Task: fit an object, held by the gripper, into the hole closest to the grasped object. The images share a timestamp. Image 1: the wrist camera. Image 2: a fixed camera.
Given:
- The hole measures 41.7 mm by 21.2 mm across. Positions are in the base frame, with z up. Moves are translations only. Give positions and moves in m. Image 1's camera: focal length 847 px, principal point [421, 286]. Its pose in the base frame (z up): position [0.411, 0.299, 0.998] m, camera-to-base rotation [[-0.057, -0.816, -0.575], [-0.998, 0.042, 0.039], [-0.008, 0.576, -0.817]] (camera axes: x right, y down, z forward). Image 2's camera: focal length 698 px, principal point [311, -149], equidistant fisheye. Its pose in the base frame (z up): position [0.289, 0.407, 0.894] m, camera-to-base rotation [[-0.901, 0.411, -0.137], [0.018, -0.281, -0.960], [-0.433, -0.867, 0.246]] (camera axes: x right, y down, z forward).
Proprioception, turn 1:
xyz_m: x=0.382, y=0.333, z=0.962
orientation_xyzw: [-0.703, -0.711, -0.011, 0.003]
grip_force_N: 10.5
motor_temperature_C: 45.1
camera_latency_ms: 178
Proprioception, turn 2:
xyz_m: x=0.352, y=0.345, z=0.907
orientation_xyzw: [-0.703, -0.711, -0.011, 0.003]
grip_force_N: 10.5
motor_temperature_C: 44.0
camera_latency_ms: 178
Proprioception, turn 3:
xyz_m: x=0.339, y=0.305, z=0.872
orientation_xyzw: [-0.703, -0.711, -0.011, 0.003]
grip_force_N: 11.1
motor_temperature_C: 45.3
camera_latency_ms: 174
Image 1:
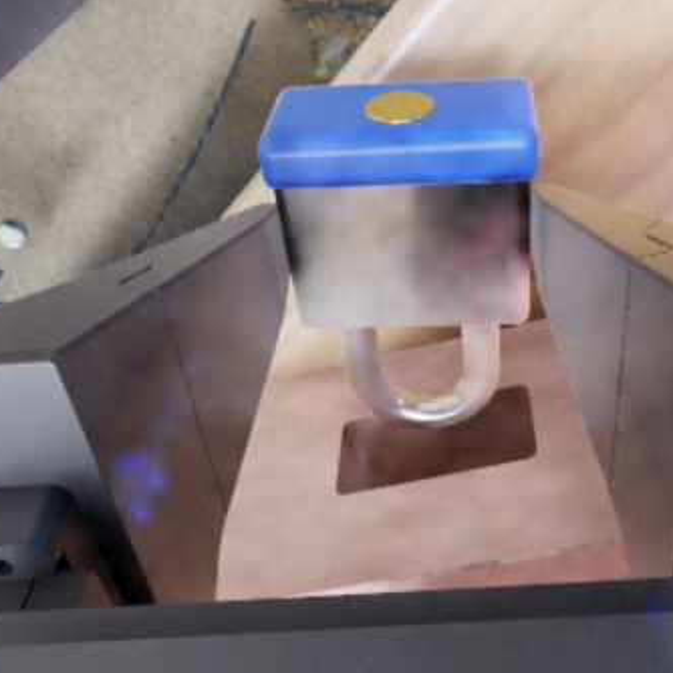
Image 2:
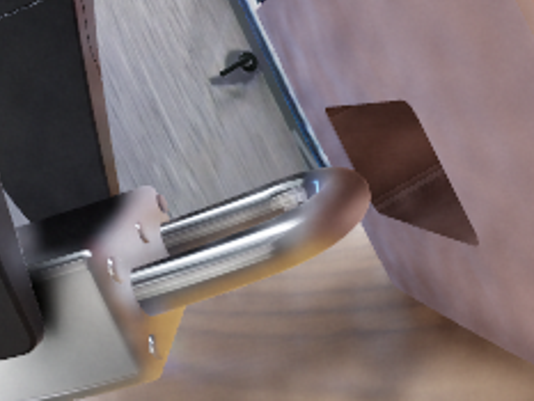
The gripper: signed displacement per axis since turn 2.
x=-0.013, y=-0.040, z=-0.035
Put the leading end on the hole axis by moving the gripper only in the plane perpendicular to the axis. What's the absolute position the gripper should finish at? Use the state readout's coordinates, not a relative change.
x=0.339, y=0.305, z=0.873
